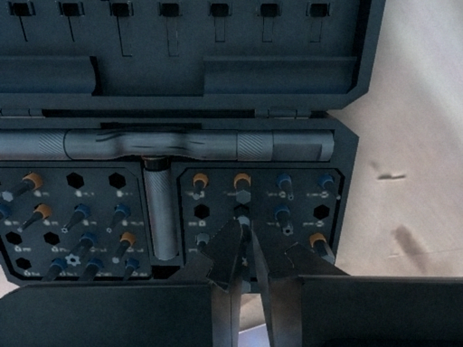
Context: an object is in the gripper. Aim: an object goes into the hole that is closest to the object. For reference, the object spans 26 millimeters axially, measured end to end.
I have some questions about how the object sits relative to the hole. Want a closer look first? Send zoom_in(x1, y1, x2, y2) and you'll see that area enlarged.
zoom_in(190, 180, 290, 280)
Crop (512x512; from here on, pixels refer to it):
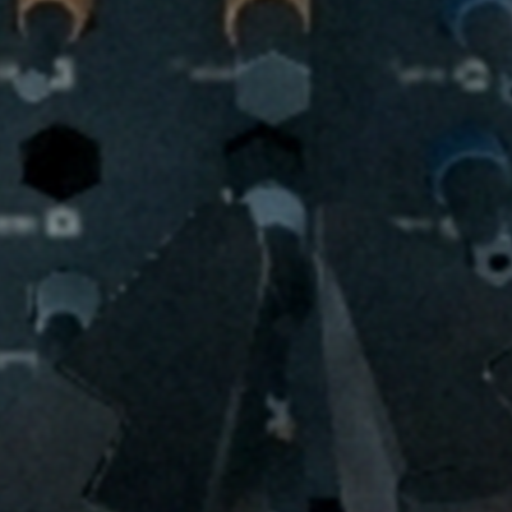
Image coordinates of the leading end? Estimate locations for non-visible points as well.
[260, 172]
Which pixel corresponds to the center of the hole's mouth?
[263, 163]
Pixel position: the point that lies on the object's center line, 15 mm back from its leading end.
[273, 253]
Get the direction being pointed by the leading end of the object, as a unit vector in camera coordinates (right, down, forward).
[-0.03, -0.27, 0.96]
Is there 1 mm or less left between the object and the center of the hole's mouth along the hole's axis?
yes
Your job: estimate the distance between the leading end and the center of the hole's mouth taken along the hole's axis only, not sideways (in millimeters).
0.6
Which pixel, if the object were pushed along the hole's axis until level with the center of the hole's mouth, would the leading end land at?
[260, 168]
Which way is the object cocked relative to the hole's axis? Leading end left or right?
left
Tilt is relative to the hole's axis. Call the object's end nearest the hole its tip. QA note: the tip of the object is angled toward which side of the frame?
Left
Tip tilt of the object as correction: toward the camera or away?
As correction, the tip should be tilted 7° toward the camera.
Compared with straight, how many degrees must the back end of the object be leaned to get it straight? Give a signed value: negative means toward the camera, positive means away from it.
+7°
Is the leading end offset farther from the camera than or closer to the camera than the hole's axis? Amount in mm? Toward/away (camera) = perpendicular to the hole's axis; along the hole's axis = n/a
0.5 mm farther
